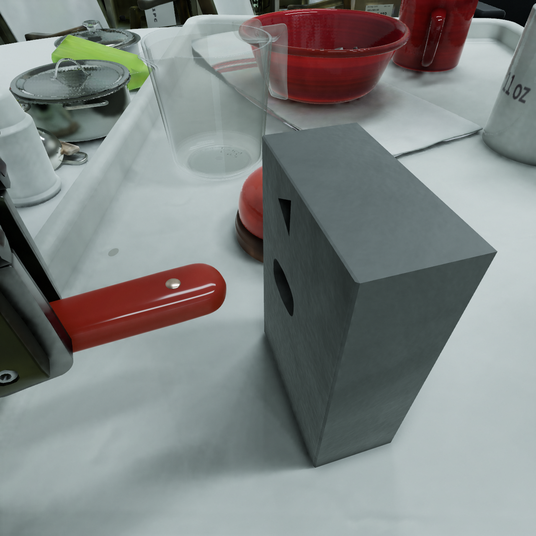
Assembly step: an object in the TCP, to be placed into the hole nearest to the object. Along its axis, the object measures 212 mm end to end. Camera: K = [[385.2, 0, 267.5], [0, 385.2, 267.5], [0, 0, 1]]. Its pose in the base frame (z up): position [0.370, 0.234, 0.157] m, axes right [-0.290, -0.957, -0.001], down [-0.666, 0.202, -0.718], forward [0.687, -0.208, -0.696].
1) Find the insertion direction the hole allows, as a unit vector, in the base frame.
[0.00, -1.00, 0.00]
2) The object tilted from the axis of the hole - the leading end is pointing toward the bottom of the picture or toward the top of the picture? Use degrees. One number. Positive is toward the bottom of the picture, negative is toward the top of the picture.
-3
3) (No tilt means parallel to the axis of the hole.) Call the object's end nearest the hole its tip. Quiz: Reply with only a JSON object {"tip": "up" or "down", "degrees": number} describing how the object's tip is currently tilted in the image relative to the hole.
{"tip": "up", "degrees": 3}
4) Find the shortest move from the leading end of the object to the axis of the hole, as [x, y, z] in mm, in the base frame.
[-5.4, 0.0, -2.7]
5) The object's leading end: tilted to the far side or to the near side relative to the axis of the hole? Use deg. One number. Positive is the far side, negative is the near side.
11
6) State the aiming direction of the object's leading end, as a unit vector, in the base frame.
[0.17, -0.98, -0.10]
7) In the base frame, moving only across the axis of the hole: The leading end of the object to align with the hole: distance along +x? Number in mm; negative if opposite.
-5.4
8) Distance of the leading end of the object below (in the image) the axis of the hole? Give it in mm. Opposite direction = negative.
-5.8
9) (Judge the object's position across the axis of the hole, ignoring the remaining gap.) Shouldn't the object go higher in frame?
No
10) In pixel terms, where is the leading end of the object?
(224, 281)
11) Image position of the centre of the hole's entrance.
(282, 286)
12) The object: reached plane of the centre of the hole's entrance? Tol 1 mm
No
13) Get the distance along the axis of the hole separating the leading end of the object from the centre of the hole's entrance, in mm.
18.9
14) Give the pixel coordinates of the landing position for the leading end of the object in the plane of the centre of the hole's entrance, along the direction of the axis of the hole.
(278, 270)
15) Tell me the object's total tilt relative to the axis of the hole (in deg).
12
